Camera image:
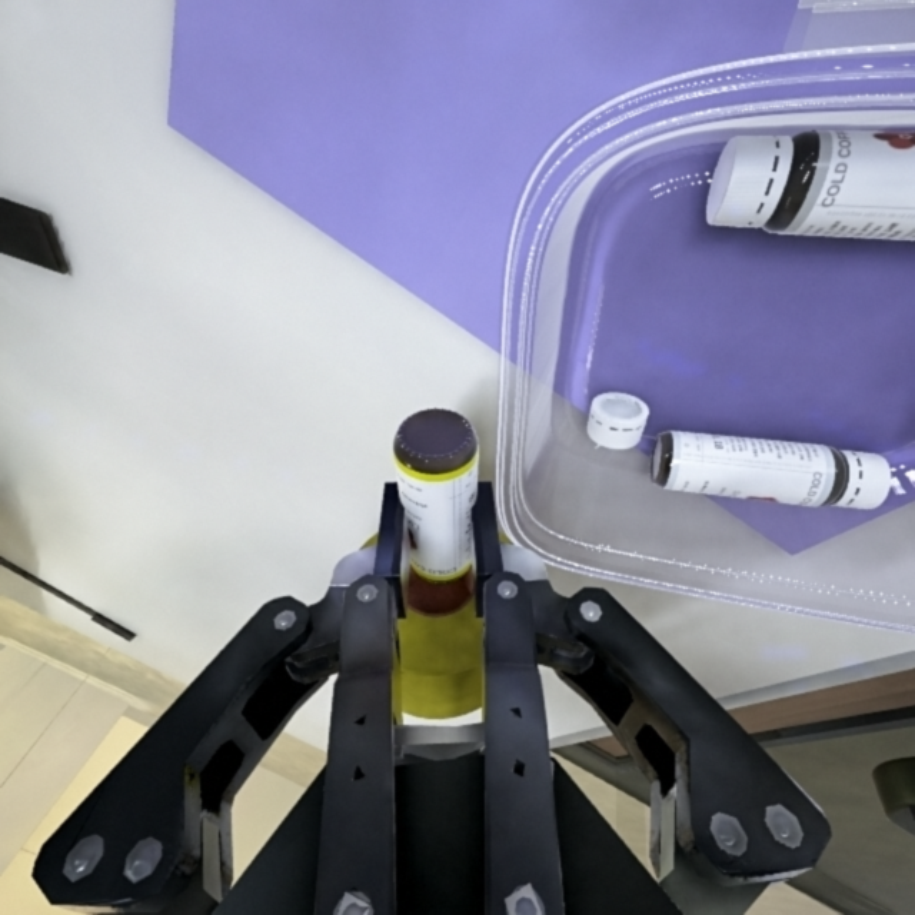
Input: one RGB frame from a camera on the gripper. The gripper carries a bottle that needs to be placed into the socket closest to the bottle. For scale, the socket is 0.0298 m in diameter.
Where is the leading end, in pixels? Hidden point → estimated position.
x=442, y=566
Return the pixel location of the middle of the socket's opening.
x=436, y=580
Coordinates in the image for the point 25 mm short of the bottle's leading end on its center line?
x=440, y=528
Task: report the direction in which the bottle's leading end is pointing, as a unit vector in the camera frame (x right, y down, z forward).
[0.00, 0.69, 0.72]
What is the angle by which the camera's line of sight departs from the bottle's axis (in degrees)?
31
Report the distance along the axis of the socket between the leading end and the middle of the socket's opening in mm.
12.1 mm
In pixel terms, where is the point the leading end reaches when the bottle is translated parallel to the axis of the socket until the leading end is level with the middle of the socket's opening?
x=443, y=585
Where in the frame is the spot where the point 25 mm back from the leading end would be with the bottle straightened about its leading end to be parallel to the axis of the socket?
x=440, y=522
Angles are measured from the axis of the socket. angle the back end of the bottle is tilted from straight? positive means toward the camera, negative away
+6°
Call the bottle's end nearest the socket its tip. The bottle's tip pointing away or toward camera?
away
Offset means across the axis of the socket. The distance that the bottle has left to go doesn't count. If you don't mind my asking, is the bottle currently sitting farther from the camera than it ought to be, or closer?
closer
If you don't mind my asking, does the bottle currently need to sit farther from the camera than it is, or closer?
farther
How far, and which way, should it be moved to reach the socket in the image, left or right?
2.4 mm left
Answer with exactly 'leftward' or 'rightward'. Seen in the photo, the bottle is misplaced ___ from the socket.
rightward
